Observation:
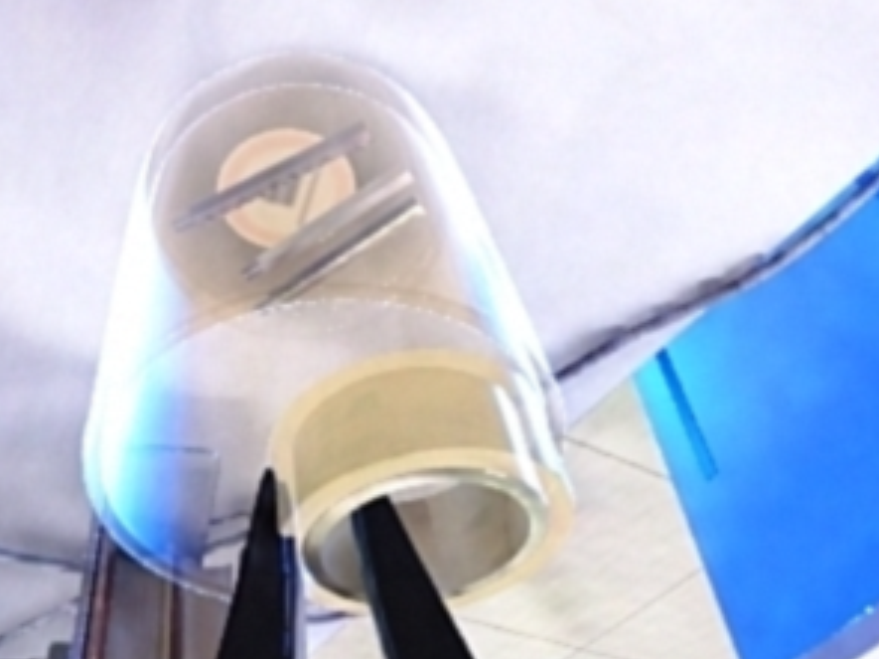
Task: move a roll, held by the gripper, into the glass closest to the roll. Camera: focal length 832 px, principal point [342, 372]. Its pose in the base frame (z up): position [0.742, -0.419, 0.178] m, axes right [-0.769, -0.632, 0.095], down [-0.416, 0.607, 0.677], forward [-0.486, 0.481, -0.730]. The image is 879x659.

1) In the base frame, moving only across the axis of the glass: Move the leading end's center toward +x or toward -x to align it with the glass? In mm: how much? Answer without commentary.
0.4 mm -x
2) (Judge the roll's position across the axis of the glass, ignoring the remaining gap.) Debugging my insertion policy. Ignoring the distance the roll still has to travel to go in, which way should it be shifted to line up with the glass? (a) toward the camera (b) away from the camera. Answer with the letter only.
b
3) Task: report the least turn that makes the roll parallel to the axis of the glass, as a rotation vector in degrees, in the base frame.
[2, 3, 0]
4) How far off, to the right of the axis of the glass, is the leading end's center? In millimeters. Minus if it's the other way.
12.4
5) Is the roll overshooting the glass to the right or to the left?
right
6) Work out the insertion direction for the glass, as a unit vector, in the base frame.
[0.00, 0.00, -1.00]
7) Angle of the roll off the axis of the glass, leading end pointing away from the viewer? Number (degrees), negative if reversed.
-3
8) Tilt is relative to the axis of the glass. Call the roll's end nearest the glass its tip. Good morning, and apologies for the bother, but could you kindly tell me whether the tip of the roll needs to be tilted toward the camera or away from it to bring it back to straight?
Away
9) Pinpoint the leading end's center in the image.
[404, 446]
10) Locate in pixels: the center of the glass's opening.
[329, 476]
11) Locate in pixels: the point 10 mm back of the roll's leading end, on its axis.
[416, 500]
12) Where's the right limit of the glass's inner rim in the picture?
[550, 442]
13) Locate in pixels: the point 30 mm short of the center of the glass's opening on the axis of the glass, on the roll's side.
[347, 640]
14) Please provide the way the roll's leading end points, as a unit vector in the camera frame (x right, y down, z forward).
[-0.12, -0.72, 0.69]
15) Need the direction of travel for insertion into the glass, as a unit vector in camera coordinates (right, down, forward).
[-0.09, -0.68, 0.73]
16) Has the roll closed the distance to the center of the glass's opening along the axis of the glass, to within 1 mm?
no
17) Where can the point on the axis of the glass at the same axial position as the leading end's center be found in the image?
[333, 509]
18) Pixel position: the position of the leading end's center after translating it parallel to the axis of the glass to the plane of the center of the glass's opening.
[397, 413]
